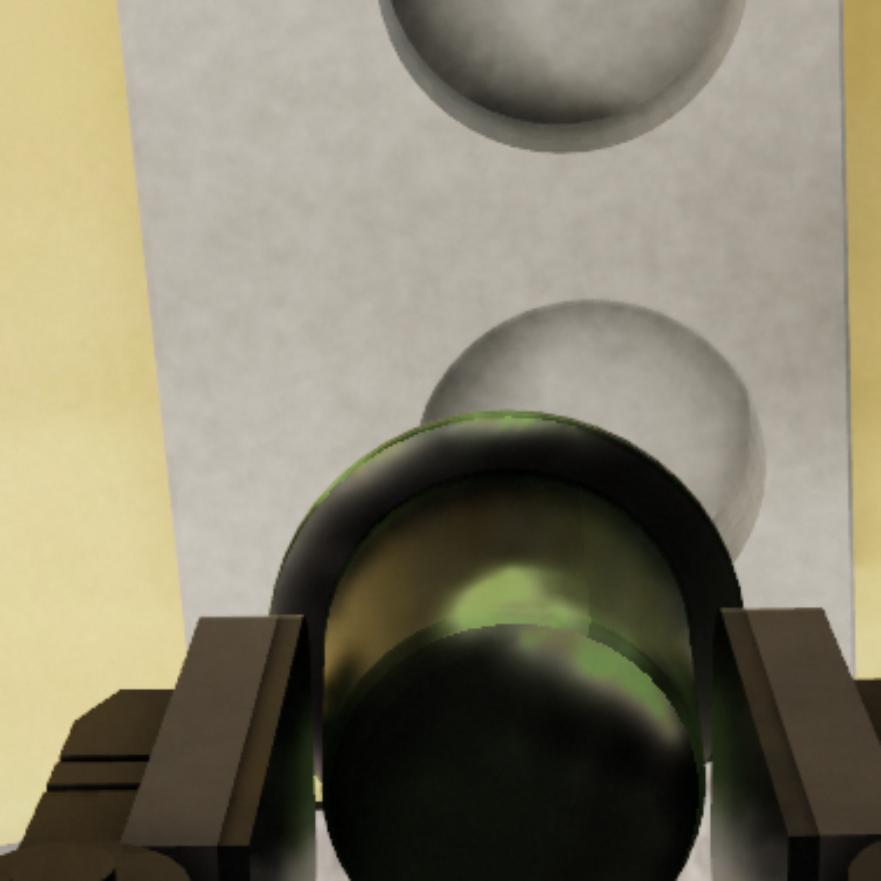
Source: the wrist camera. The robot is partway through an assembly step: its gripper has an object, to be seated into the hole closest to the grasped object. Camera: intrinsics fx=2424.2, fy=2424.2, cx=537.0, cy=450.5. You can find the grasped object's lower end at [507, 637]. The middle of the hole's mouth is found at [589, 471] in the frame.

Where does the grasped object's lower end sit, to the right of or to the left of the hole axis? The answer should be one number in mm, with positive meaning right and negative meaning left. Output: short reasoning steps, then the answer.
Leading end at [507, 637], hole at [589, 471]
Gap along the axis ≈ 75.6 mm
Pushed straight in, it lands at [504, 362]
Its miss has a component of 77.4 px left
Scale that way ≈ 9.74 px/mm
Offset = 77.4 / 9.74 = 7.9 mm
Final answer: -7.9
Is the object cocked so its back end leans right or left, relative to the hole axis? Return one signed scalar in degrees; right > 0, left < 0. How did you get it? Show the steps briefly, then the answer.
Leading end at [507, 637]
20 mm back along its center line: [512, 746]
If it were straight, that would be at [507, 753]
The difference has a component of 4.7 px right
At about 15.57 px/mm, that's 4.7 / 15.57 = 0.3 mm
Its back end leans asin(0.3 / 20) = 1° that way, so its leading end points left
Final answer: +1
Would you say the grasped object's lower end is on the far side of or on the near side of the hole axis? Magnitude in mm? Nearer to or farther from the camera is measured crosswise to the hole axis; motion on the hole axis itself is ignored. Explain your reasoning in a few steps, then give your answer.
Leading end at [507, 637], hole at [589, 471]
Gap along the axis ≈ 75.6 mm
Pushed straight in, it lands at [504, 362]
Its miss has a component of 113.9 px to the near side
Scale that way ≈ 9.34 px/mm
Offset = 113.9 / 9.34 = 12.2 mm
Final answer: near side, 12.2 mm
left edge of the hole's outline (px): [413, 483]
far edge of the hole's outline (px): [599, 635]
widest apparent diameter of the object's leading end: 475 px
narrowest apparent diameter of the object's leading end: 445 px
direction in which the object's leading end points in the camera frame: [-0.03, -0.27, 0.96]
